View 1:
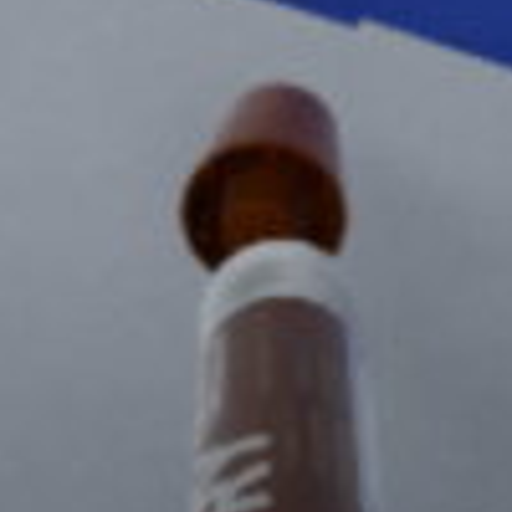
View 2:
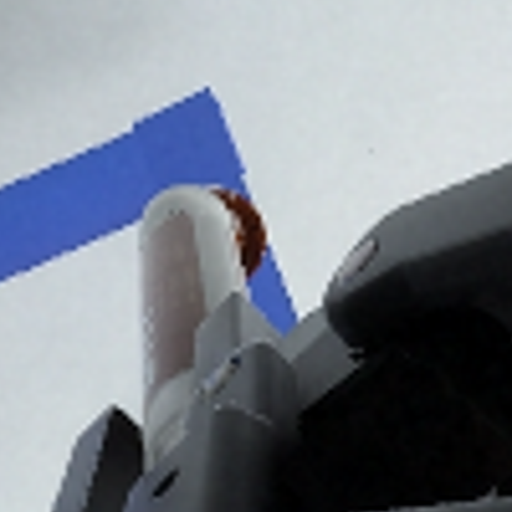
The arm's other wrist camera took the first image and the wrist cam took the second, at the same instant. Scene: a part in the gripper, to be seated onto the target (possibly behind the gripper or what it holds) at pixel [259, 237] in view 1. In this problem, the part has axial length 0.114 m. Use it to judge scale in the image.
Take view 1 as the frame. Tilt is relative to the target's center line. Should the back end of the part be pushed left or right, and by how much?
Left, 3.9°
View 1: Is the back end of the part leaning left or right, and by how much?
Right, 3.9°
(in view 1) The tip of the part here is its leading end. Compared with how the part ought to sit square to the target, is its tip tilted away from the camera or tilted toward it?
Away from the camera
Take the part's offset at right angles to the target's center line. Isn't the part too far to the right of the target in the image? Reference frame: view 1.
Yes
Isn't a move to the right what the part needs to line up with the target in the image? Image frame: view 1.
No
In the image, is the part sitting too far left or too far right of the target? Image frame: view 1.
Right
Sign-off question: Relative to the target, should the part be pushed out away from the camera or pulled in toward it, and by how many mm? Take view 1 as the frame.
In toward the camera, 7 mm
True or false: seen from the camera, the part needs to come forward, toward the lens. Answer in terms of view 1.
True
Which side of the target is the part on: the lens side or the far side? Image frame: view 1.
the far side
